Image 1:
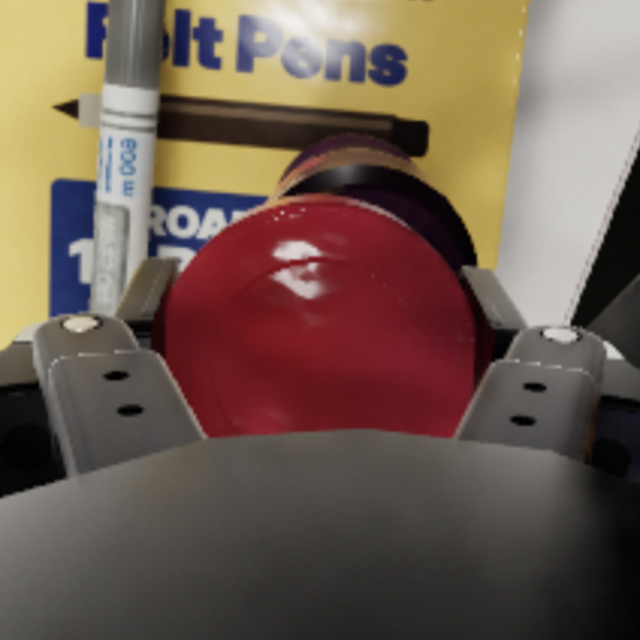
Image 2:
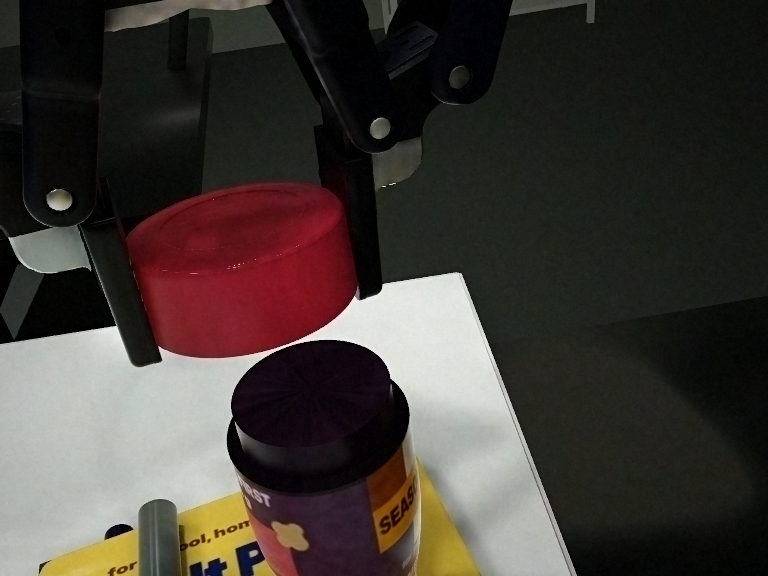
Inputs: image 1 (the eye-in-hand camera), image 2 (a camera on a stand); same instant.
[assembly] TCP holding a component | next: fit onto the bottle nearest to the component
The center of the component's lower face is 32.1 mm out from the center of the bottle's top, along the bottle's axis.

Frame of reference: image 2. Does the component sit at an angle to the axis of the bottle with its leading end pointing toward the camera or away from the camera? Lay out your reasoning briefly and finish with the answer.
If it were straight, the component would be seen about 58° from end-on
It's seen about 64° from end-on
Its back end leans 64 - 58 = 6° away from the camera, so its leading end points toward the camera
Final answer: Toward
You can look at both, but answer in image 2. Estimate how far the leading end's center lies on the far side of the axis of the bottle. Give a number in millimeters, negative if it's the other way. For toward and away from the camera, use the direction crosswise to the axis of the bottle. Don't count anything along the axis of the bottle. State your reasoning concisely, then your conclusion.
Image 2: leading end at [253, 299], bottle at [310, 388]
Image 1: leading end at [318, 341], bottle at [363, 295]
Let g be the gap along the axis, d the offset away from image 2's camera, and s the offset to the right in image 2
s ≈ -8.6 mm
In image 2 it looks 23.3 mm out along the axis: 0.77 g + 0.64 d + 0.02 s = 23.3
In image 1 it looks 6.6 mm out along the axis: 0.23 g - 0.93 d + 0.29 s = 6.6
Solving: g = 32.0 mm, d = -1.9 mm
Final answer: -1.9
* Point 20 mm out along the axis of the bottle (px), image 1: [367, 320]
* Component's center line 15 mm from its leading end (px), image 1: [318, 359]
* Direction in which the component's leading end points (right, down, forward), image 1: [-0.06, -0.20, 0.98]
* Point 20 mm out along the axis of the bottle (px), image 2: [297, 327]
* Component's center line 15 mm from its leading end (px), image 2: [238, 241]
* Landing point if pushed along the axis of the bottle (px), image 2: [279, 402]
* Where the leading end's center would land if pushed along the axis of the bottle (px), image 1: [319, 298]
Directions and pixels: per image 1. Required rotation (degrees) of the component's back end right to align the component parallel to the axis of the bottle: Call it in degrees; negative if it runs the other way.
-1
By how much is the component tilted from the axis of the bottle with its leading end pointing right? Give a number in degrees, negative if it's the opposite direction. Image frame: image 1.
-1
